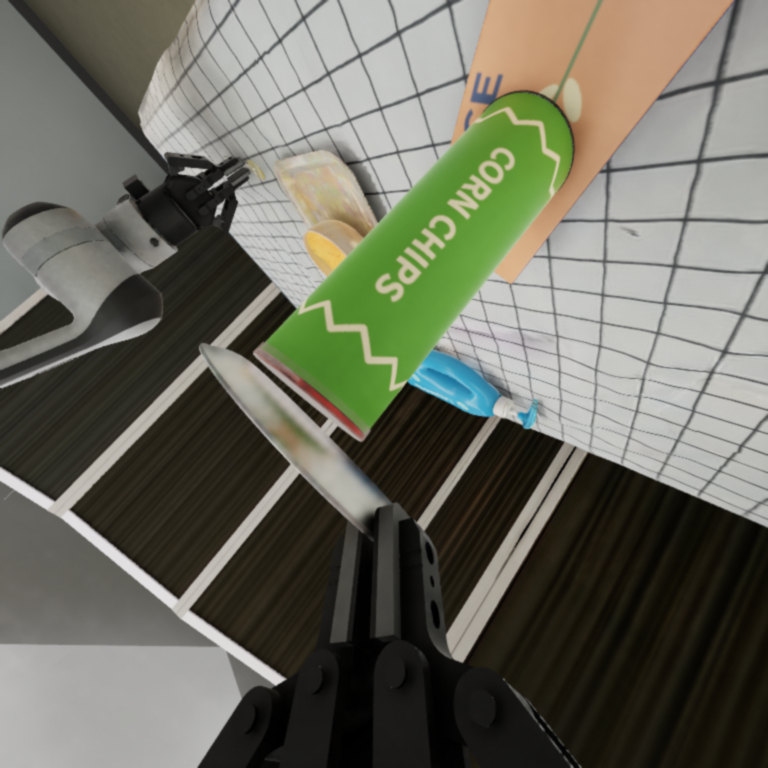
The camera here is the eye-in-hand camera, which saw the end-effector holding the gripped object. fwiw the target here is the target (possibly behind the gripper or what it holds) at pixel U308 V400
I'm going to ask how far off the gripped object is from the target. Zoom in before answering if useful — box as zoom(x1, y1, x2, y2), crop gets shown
zoom(130, 290, 460, 620)
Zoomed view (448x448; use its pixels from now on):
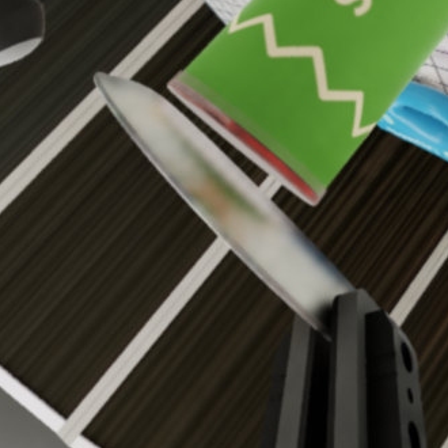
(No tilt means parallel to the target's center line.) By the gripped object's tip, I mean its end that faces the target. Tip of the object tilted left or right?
Right
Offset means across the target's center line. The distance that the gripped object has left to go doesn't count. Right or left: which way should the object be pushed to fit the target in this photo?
It should be pushed to the left.
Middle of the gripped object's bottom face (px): (265, 197)
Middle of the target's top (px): (241, 149)
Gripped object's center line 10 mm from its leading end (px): (245, 217)
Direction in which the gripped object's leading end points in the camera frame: [0.69, -0.69, 0.21]
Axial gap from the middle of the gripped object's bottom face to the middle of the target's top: 8.4 mm
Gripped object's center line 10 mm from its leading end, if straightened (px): (247, 219)
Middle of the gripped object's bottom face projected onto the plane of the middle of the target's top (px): (279, 180)
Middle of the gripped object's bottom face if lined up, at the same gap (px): (226, 167)
